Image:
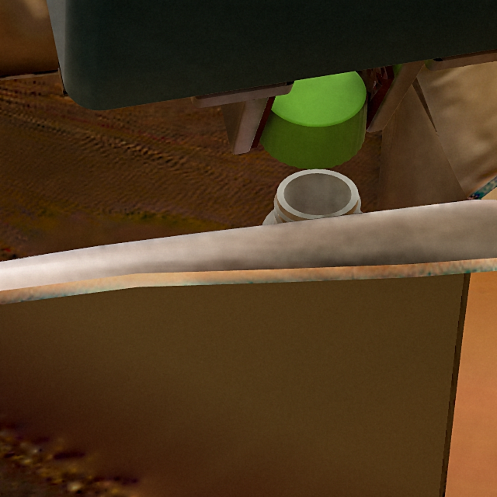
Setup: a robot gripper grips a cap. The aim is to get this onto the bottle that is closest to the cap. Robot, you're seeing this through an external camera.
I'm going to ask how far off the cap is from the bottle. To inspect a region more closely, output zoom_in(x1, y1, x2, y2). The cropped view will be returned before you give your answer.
zoom_in(190, 60, 460, 330)
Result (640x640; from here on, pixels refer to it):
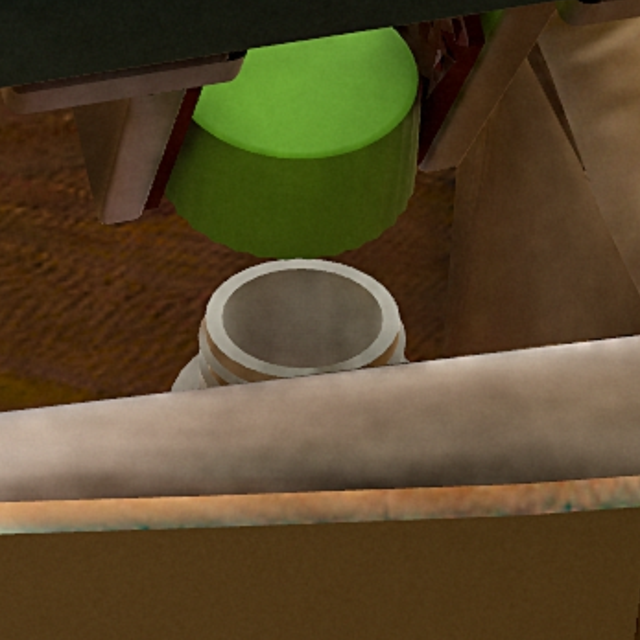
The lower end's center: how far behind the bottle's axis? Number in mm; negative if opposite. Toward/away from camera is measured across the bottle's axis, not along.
-4.1
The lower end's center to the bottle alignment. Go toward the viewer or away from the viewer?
away
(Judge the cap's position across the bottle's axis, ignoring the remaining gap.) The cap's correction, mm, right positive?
2.2 mm
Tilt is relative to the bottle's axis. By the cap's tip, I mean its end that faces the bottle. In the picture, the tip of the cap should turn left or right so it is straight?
right
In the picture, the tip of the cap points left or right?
left
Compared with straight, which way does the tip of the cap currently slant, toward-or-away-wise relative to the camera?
Away from the camera
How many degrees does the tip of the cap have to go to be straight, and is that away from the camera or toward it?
8°, toward the camera
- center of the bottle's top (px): [302, 317]
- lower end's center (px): [287, 169]
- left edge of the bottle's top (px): [204, 315]
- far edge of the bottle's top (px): [303, 258]
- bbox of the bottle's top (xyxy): [205, 258, 399, 378]
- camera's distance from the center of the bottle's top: 50.9 cm
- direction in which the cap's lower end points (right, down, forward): [-0.03, 0.67, 0.74]
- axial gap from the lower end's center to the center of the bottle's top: 26.4 mm
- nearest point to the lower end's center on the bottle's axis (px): [305, 150]
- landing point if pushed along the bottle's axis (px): [284, 337]
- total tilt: 8 deg
